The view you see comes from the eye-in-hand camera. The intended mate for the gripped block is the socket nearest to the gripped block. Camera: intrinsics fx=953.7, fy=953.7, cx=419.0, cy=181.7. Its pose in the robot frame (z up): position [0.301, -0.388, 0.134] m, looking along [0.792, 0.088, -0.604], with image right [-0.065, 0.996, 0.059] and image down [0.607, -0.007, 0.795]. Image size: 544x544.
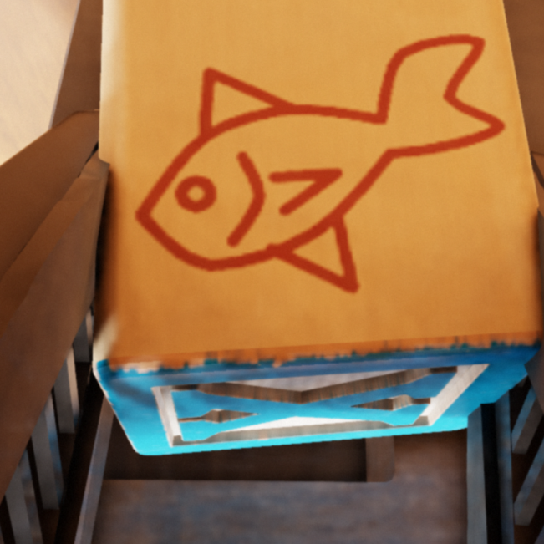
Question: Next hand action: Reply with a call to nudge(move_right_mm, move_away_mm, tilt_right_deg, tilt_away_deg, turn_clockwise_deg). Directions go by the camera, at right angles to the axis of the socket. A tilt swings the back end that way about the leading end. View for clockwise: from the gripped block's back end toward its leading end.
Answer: nudge(-5.2, -0.2, 0, 12, 5)
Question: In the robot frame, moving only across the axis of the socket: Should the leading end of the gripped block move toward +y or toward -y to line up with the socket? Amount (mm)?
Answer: -y, 5 mm
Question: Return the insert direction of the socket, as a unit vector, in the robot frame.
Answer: [0.99, -0.12, 0.00]
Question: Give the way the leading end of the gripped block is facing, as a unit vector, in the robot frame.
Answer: [0.97, -0.10, -0.21]
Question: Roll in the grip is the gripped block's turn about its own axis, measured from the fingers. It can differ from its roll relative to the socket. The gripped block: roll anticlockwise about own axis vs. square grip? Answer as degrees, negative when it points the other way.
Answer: 7
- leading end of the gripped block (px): [298, 284]
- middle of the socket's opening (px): [238, 329]
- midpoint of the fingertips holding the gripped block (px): [318, 193]
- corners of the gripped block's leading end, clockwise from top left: [138, 147], [431, 141], [469, 430], [135, 458]
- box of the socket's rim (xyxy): [51, 196, 395, 482]
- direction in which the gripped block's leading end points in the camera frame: [-0.18, 0.42, 0.89]
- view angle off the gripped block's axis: 19°
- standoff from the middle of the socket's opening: 10 mm
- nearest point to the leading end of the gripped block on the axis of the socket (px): [242, 279]
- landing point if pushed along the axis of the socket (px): [289, 333]
